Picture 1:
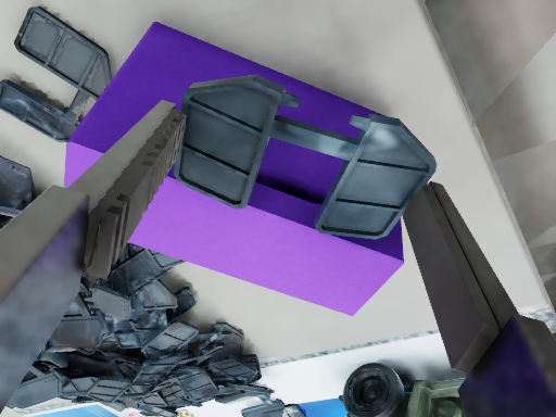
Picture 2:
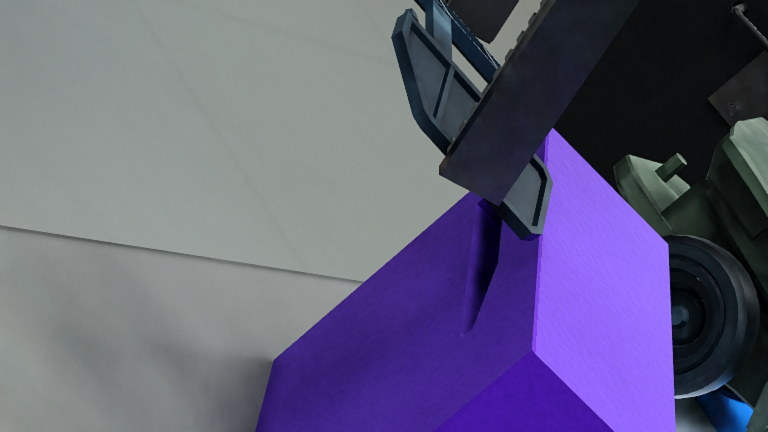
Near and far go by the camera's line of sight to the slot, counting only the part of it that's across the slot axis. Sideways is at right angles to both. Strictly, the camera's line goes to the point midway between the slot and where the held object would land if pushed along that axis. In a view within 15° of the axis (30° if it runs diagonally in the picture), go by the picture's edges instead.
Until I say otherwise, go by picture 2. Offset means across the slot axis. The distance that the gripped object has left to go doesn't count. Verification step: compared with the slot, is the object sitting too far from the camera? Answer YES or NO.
NO

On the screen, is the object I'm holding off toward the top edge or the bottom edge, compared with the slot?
top

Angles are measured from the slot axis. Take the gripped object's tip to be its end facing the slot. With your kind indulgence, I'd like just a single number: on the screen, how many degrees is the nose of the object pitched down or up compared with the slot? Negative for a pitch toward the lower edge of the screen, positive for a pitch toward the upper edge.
-3°

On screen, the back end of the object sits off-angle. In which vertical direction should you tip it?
Down

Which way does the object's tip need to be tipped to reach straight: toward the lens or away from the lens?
Toward the lens, by 7°.
